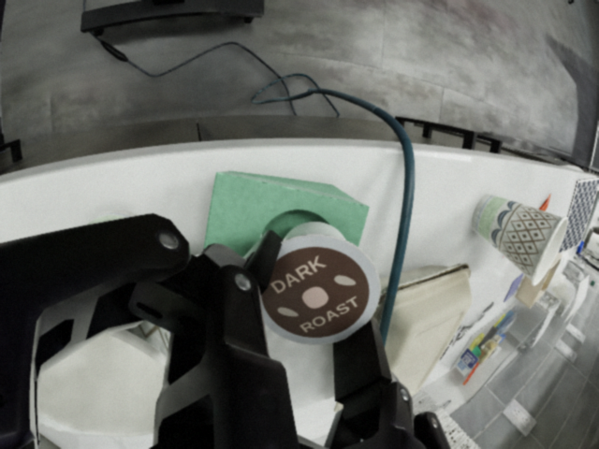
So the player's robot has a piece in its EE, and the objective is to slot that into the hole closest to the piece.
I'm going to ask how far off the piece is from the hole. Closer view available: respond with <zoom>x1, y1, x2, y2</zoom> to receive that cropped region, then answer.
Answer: <zoom>230, 200, 400, 370</zoom>
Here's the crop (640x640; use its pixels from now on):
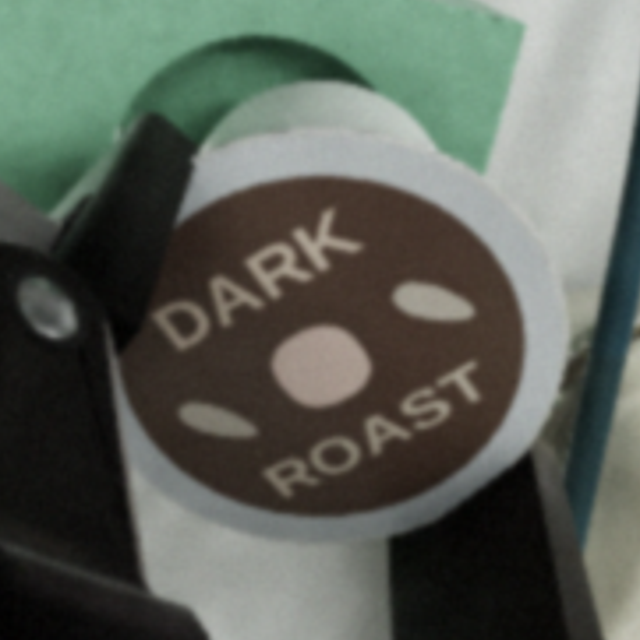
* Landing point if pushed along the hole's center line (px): (317, 197)

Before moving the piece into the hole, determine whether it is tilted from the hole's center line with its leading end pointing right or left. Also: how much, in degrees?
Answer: 6 deg right

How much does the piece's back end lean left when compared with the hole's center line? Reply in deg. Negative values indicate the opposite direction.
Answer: 6
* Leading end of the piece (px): (318, 202)
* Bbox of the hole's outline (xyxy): [109, 36, 404, 313]

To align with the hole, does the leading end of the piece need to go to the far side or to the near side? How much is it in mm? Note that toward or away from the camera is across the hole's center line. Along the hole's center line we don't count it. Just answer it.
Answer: 4.5 mm to the near side

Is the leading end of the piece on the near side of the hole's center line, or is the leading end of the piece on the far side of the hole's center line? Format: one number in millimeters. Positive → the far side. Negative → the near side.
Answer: 4.5

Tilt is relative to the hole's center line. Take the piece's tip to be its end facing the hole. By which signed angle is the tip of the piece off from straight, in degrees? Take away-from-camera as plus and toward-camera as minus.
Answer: -3°

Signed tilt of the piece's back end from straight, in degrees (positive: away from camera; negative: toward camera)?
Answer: +3°
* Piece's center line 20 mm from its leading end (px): (319, 263)
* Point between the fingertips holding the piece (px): (304, 329)
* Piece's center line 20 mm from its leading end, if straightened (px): (334, 252)
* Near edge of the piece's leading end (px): (292, 80)
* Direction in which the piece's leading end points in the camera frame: [0.05, -0.28, 0.96]
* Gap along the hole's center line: 2.3 mm
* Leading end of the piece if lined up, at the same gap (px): (257, 185)
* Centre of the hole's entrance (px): (257, 180)

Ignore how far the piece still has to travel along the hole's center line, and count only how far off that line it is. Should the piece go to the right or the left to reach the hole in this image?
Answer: The left
